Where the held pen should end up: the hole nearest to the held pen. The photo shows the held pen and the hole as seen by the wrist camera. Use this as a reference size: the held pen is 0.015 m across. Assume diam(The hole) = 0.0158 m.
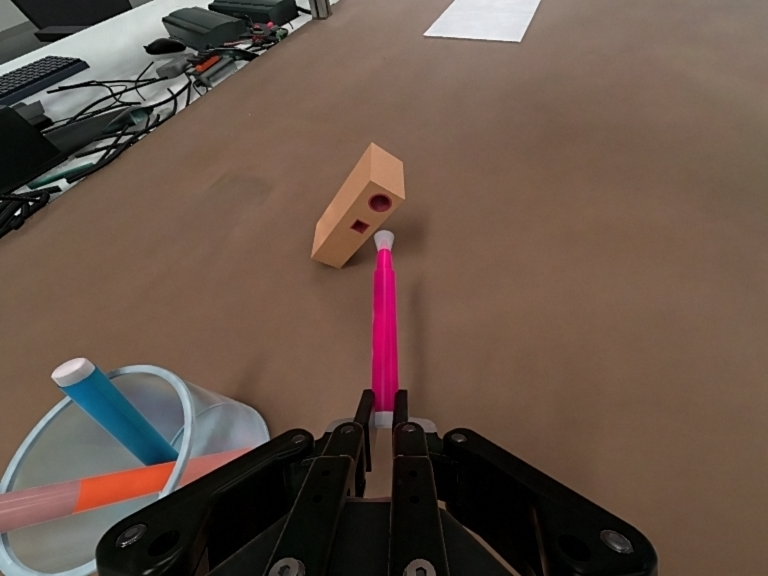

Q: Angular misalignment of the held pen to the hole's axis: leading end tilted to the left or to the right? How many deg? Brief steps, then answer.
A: Leading end at (384,235)
50 mm back along its center line: (384,292)
If it were straight, that would be at (384,292)
The difference has a component of 0.2 px to the right
At about 1.52 px/mm, that's 0.2 / 1.52 = 0.1 mm
Its tail end leans asin(0.1 / 50) = 0° that way
Answer: 0°

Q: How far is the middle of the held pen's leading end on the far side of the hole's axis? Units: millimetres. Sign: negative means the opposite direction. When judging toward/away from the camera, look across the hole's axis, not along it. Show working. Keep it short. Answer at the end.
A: Leading end at (384,235), hole at (380,203)
Gap along the axis ≈ 33.5 mm
Pushed straight in, it lands at (384,204)
Its miss has a component of 1.5 px further from the camera
Scale that way ≈ 0.96 px/mm
Offset = 1.5 / 0.96 = 1.6 mm
Answer: 1.6

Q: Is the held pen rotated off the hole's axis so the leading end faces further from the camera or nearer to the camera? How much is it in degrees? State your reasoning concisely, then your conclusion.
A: Leading end at (384,235)
50 mm back along its center line: (384,292)
If it were straight, that would be at (384,292)
The difference has a component of 0.4 px further from the camera
At about 0.78 px/mm, that's 0.4 / 0.78 = 0.5 mm
Its tail end leans asin(0.5 / 50) = 1° that way, so its leading end points nearer to the camera
Answer: 1° nearer

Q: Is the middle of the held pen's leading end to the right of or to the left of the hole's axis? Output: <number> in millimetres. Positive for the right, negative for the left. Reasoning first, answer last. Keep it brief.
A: Leading end at (384,235), hole at (380,203)
Gap along the axis ≈ 33.5 mm
Pushed straight in, it lands at (384,204)
Its miss has a component of 4.0 px to the right
Scale that way ≈ 1.23 px/mm
Offset = 4.0 / 1.23 = 3.3 mm
Answer: 3.3

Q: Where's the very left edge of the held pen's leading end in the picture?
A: (374,235)

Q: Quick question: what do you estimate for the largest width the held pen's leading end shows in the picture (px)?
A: 19

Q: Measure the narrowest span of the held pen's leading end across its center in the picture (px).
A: 13

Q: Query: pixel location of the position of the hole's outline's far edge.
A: (380,210)

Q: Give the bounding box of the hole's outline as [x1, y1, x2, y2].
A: [370, 195, 389, 210]

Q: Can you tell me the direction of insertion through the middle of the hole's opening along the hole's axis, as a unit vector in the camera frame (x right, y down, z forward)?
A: [0.00, -0.85, 0.53]

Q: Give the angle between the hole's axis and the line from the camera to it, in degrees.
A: 41

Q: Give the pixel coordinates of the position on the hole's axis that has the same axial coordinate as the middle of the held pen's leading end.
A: (379,233)

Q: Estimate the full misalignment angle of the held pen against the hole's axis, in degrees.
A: 1
